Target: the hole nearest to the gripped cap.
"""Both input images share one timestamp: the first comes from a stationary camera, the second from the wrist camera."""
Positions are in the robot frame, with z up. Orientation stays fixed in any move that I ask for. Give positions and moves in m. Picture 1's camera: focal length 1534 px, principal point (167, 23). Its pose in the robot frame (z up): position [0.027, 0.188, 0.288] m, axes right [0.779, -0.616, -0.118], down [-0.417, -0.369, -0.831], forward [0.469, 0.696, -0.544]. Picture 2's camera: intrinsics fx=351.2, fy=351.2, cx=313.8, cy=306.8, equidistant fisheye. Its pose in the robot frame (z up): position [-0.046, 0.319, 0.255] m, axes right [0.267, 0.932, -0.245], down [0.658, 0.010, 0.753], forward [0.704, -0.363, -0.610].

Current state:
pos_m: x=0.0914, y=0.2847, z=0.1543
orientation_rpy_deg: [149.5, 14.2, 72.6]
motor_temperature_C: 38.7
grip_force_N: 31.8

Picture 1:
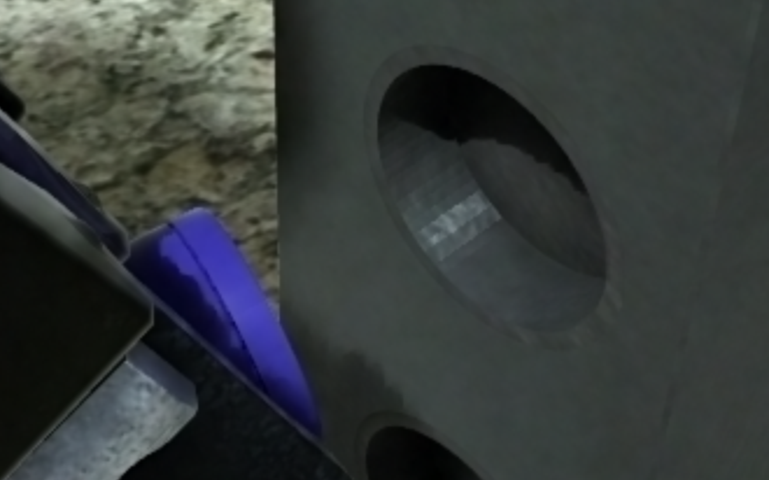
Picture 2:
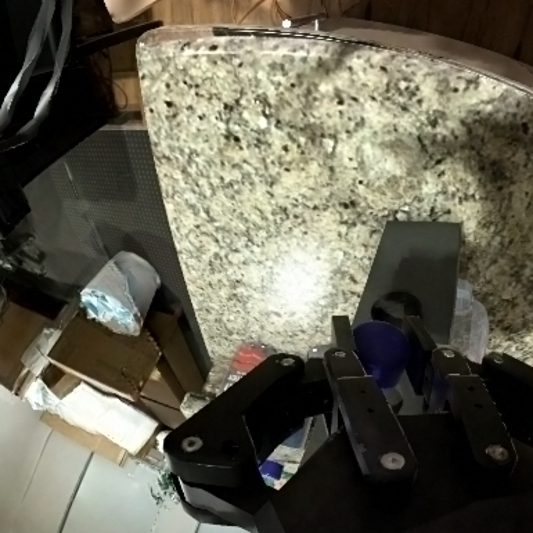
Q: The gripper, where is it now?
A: x=0.0914, y=0.2847, z=0.1543
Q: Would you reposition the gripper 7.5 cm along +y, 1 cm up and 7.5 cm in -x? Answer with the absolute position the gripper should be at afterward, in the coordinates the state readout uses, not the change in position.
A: x=0.0164, y=0.3597, z=0.1643
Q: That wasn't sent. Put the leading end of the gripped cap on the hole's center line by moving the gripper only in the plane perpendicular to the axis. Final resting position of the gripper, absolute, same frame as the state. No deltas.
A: x=0.0914, y=0.2804, z=0.1559
